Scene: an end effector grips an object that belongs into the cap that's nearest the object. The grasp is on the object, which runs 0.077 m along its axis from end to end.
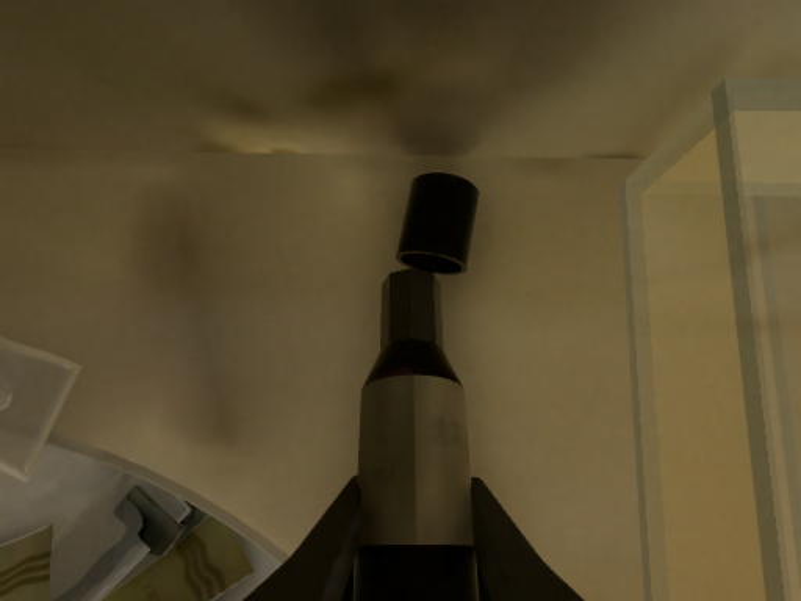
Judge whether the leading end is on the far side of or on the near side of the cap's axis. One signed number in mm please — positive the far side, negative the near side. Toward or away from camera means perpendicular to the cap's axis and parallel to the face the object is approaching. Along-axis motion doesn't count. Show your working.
Leading end at [410, 284], cap at [431, 263]
Gap along the axis ≈ 7.5 mm
Pushed straight in, it lands at [415, 259]
Its miss has a component of 1.7 px to the near side
Scale that way ≈ 0.99 px/mm
Offset = 1.7 / 0.99 = 1.7 mm
Final answer: -1.7

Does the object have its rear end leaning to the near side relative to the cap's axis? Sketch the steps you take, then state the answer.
If it were straight, the object would be seen about 77° from end-on
It's seen about 58° from end-on
Its rear end leans 77 - 58 = 19° to the near side, so its leading end points to the far side
Final answer: Yes

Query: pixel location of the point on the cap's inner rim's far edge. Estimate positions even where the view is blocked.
[429, 271]

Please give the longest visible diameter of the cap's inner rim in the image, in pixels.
62 px

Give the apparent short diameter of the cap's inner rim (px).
17 px

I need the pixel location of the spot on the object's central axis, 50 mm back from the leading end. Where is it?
[413, 470]
